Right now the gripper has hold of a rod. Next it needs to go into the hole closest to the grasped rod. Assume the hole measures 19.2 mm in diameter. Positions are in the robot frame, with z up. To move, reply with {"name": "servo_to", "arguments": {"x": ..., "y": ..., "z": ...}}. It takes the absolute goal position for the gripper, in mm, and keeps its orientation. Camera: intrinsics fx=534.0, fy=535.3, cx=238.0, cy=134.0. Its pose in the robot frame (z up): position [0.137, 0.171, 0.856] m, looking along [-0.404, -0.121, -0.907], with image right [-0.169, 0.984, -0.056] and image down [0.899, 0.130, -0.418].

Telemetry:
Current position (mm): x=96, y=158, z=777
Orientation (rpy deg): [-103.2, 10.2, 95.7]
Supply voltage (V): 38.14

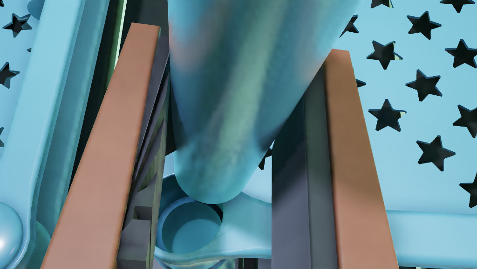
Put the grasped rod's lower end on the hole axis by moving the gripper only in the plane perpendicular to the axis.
{"name": "servo_to", "arguments": {"x": 106, "y": 152, "z": 777}}
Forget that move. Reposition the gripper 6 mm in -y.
{"name": "servo_to", "arguments": {"x": 96, "y": 152, "z": 777}}
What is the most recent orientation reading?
[-103.2, 10.2, 95.7]
